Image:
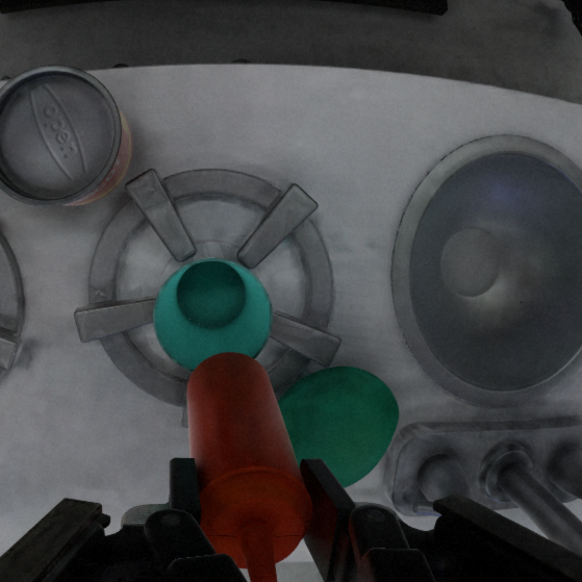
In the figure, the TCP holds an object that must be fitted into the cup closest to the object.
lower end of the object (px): [228, 390]
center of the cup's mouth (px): [213, 318]
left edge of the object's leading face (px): [186, 390]
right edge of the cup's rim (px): [270, 319]
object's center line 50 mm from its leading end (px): [240, 454]
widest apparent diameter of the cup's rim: 114 px
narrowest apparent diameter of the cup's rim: 110 px
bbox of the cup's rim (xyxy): [156, 261, 270, 373]
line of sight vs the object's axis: 26.0°
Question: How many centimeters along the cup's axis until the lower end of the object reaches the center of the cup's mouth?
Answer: Hard to tell from nearly end-on: probably 0 to 1.1 cm. A side view would settle it.
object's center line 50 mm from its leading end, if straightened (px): [234, 438]
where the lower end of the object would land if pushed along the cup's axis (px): [228, 388]
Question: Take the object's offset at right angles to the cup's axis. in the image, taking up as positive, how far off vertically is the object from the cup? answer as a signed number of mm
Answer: -30 mm
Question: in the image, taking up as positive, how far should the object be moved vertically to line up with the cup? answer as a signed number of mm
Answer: +30 mm
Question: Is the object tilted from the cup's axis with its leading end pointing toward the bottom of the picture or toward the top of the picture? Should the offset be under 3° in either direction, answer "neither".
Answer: up
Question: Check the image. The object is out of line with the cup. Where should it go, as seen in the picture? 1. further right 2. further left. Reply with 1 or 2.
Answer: 2
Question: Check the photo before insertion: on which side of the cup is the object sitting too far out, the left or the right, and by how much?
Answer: The right, 7 mm
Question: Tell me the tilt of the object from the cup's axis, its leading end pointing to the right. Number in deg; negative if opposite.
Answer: -2.6
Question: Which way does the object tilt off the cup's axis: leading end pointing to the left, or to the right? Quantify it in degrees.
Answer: left, 2.6°
